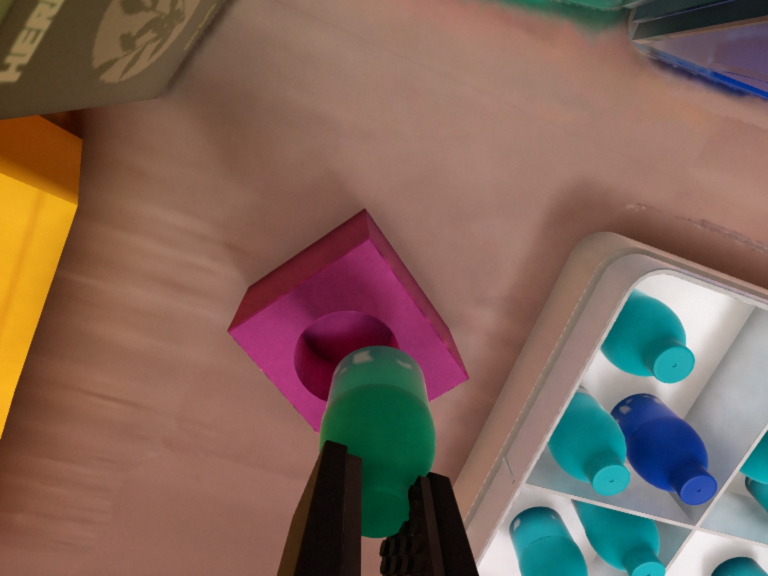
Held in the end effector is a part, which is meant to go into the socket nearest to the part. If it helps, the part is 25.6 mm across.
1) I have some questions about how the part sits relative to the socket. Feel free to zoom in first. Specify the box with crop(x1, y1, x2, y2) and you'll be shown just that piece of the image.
crop(160, 136, 600, 576)
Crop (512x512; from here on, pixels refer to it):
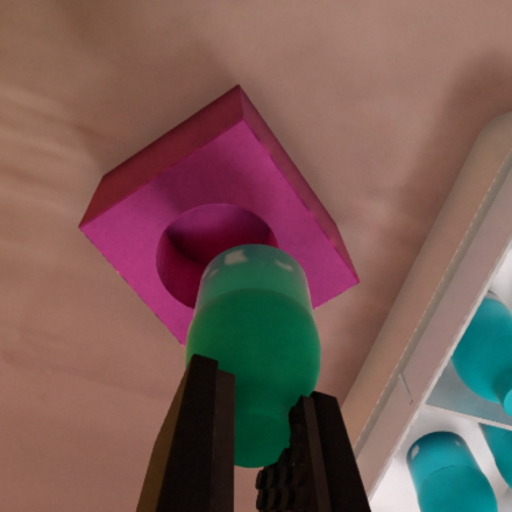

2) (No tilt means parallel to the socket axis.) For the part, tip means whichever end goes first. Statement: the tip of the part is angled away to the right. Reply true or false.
true

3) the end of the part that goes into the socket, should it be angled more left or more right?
left

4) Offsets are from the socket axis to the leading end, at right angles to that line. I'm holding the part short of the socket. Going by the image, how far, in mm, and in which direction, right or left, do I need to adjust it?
8 mm, left

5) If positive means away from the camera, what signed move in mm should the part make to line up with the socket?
+5 mm

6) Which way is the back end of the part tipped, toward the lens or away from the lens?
Away from the lens

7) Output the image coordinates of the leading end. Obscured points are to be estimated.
[254, 287]

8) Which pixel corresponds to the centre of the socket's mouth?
[218, 260]

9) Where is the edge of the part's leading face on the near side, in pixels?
[252, 241]

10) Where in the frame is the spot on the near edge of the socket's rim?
[214, 203]

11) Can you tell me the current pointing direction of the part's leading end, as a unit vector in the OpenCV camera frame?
[0.00, -0.44, 0.90]

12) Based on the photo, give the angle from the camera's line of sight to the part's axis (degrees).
36

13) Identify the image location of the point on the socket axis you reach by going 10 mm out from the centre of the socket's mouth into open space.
[218, 280]

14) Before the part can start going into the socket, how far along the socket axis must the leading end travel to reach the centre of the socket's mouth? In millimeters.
22 mm

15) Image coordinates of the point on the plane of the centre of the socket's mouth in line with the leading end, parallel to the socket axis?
[249, 242]
